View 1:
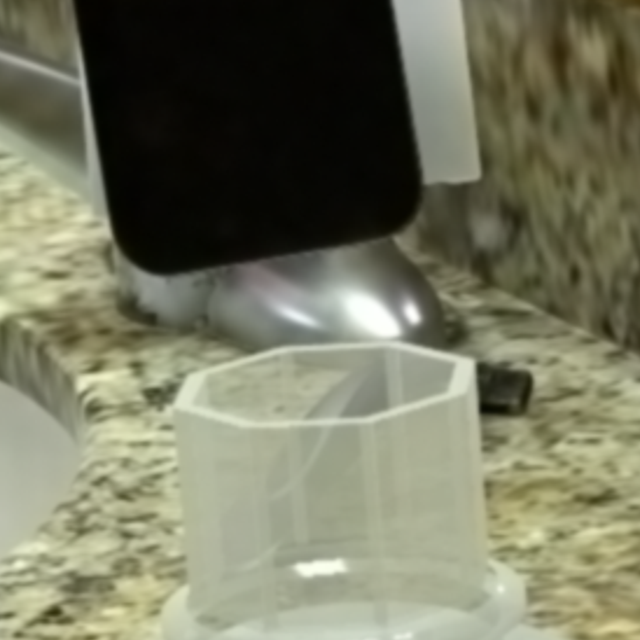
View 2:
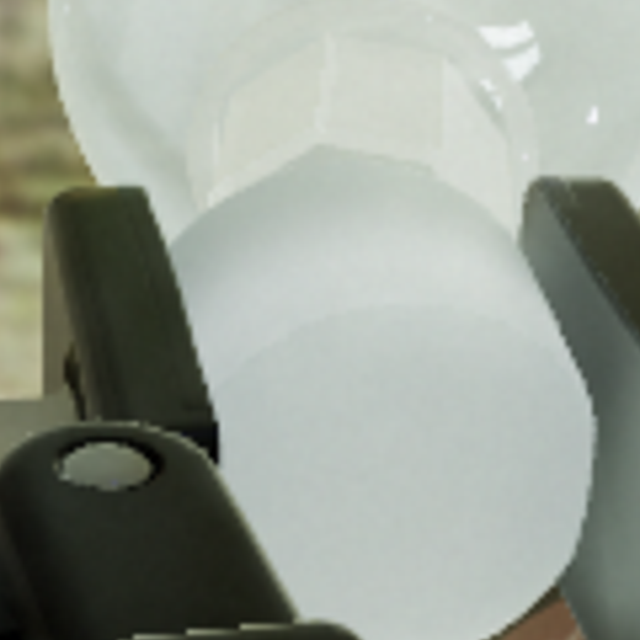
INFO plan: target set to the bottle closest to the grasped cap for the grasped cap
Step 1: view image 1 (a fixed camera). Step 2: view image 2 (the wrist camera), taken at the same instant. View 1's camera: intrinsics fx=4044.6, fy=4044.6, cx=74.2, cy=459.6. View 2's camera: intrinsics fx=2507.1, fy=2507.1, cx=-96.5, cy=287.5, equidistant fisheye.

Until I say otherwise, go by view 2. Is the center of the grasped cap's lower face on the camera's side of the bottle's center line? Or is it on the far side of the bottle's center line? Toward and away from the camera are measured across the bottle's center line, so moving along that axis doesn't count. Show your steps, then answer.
View 2: leading end at (333, 351), bottle at (350, 269)
View 1: leading end at (286, 199), bottle at (325, 383)
Let g be the gap along the axis, d the offset away from view 2's camera, and s the offset to the right in view 2
s ≈ -0.6 mm
In view 2 it looks 5.6 mm out along the axis: 0.49 g + 0.87 d = 5.6
In view 1 it looks 13.8 mm out along the axis: 0.96 g - 0.01 d + 0.27 s = 13.8
Solving: g = 14.5 mm, d = -1.7 mm
Answer: camera's side
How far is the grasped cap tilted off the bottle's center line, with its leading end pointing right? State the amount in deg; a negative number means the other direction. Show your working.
Leading end at (333, 351)
10 mm back along its center line: (360, 429)
If it were straight, that would be at (323, 431)
The difference has a component of 36.8 px right
At about 15.45 px/mm, that's 36.8 / 15.45 = 2.4 mm
Its tail end leans asin(2.4 / 10) = 14° that way, so its leading end points left
Answer: -14
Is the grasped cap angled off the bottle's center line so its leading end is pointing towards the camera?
no
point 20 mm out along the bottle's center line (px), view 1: (304, 123)
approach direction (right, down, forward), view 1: [0.10, 0.95, 0.28]
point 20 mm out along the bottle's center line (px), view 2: (333, 417)
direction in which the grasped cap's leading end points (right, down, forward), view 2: [-0.03, -0.48, 0.88]
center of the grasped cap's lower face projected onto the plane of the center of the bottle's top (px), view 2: (345, 248)
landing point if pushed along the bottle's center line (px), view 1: (302, 386)
